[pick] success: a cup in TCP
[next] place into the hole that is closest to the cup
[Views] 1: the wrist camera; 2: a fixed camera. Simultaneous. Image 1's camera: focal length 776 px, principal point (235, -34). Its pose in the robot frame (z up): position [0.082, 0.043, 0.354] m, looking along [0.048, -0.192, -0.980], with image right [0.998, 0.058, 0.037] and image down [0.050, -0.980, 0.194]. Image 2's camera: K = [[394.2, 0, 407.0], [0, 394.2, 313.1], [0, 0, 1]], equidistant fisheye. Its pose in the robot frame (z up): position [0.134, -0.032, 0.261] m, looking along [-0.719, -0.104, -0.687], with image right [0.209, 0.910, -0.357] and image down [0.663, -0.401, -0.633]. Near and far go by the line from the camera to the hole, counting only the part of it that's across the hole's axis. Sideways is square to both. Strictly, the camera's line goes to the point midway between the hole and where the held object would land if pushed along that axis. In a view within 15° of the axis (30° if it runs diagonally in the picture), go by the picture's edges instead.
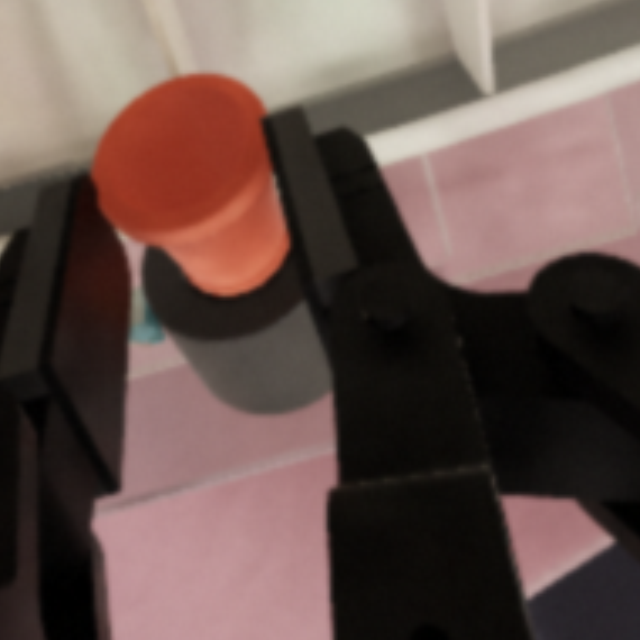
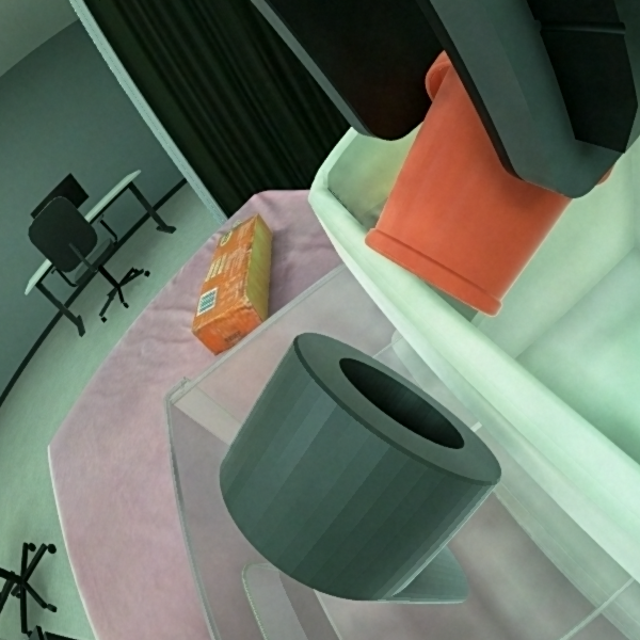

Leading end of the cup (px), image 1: (235, 239)
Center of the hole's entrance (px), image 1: (236, 240)
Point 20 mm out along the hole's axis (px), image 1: (202, 180)
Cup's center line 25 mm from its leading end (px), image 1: (187, 161)
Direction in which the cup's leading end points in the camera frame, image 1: [0.31, 0.72, 0.62]
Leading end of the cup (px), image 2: (428, 280)
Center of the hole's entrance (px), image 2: (403, 401)
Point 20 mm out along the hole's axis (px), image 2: (466, 310)
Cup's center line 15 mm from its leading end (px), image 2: (481, 188)
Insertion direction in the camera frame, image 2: [-0.56, 0.83, 0.03]
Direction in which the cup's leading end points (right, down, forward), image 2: [-0.49, 0.86, 0.13]
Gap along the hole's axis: 20 mm
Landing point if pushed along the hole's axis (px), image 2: (351, 393)
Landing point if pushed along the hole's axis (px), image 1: (269, 299)
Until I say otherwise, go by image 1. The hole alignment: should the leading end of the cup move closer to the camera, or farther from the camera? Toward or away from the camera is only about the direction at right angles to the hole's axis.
Farther
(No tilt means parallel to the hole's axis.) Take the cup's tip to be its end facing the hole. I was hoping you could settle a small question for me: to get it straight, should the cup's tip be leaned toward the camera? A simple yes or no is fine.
Yes
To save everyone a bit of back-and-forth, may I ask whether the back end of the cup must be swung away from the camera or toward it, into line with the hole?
Away
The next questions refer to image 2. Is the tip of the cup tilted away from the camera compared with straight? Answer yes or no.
yes
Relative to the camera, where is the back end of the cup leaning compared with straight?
Toward the camera
